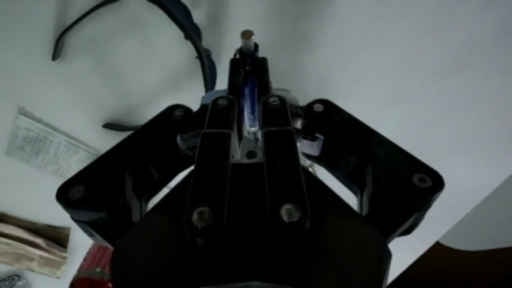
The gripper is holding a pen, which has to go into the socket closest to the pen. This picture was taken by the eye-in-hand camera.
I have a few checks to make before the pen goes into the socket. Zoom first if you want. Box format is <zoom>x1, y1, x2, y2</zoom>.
<zoom>190, 90, 290, 190</zoom>
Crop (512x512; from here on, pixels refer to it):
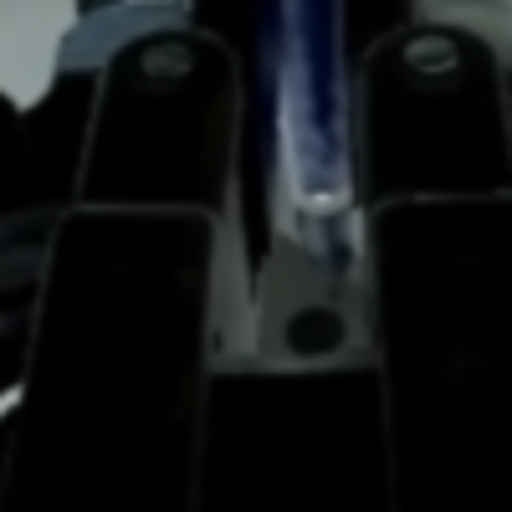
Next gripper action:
Tilt the pen's tail end 16° away from the camera, pivoting on its leading end. Shift the pen 4.5 mm left and 4.3 mm toward the camera. Then slide it straight in.
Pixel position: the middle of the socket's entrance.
(315, 332)
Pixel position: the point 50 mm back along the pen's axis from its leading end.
(325, 174)
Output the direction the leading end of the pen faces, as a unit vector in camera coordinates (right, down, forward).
[0.03, 0.38, 0.92]
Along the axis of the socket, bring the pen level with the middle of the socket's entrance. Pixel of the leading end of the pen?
(336, 309)
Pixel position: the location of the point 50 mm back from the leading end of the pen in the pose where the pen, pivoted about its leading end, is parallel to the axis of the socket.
(304, 102)
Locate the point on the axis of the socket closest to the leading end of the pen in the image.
(313, 320)
